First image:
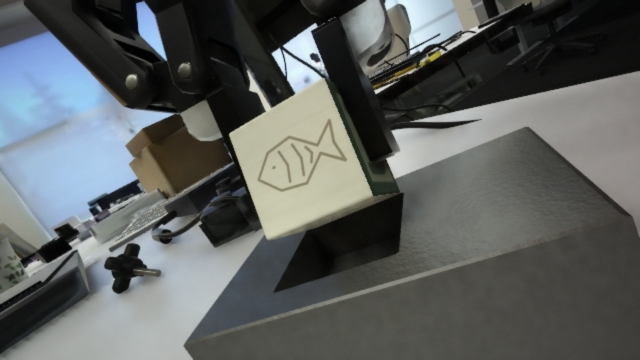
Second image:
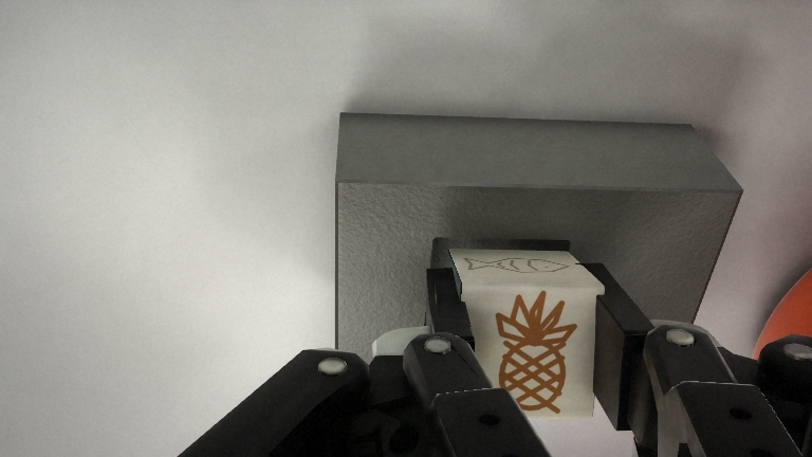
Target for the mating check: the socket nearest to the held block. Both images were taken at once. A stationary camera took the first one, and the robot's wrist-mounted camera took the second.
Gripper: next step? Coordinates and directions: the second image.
Tilt the held block's rear end 5° left and 23° farther from the camera, pivoting on its leading end. Move the held block 1.9 mm left. Then push it straight in.
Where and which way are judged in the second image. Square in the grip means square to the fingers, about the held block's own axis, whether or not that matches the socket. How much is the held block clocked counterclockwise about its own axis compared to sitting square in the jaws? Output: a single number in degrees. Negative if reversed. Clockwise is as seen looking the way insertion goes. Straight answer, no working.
-2
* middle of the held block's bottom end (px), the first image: (339, 215)
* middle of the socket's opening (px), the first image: (343, 238)
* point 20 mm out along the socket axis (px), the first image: (310, 176)
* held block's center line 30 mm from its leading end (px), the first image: (301, 117)
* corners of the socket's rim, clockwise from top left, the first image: (307, 228), (403, 191), (399, 253), (272, 293)
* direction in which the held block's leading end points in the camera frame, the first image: [0.36, 0.92, -0.16]
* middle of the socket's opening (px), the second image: (493, 292)
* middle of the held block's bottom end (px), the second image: (504, 307)
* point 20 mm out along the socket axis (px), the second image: (505, 346)
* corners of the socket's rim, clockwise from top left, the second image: (432, 237), (571, 240), (547, 342), (422, 340)
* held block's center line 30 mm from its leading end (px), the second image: (528, 351)
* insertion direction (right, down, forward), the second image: [-0.04, -0.57, 0.82]
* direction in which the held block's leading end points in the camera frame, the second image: [-0.04, -0.20, 0.98]
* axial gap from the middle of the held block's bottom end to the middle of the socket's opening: 6.5 mm
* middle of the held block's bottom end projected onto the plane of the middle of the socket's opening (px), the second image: (500, 291)
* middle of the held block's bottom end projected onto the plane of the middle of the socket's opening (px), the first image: (350, 235)
